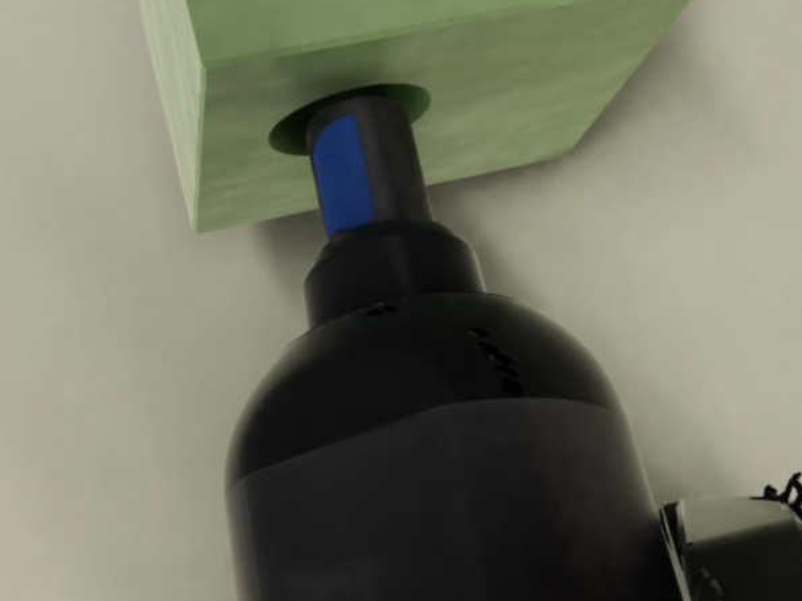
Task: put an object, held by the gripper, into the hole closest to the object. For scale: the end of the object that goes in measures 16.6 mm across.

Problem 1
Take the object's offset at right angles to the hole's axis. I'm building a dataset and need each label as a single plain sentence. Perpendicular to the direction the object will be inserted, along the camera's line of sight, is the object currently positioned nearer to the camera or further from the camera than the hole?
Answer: It is positioned nearer to the camera.

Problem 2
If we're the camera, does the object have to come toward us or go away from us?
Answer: away from us

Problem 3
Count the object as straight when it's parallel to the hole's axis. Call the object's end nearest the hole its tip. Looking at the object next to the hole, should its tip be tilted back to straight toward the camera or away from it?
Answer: Its tip should be tilted back toward the camera.

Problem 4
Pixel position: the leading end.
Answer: (357, 124)

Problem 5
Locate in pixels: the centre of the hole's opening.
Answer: (350, 121)

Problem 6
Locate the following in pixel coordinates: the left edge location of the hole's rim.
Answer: (269, 144)

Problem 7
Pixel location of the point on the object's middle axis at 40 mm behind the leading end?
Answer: (442, 523)

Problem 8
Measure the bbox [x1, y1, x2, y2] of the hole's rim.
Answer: [268, 83, 431, 155]

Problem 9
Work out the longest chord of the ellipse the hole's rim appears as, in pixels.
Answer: 168 px

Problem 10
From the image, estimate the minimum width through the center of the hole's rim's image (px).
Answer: 58 px

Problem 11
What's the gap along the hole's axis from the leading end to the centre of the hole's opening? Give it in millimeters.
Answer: 2.9 mm

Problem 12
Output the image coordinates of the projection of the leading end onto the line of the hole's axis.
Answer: (357, 146)

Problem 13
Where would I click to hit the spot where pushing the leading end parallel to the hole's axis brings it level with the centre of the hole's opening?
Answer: (349, 97)

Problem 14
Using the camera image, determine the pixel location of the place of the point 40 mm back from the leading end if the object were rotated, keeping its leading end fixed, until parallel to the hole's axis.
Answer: (473, 529)
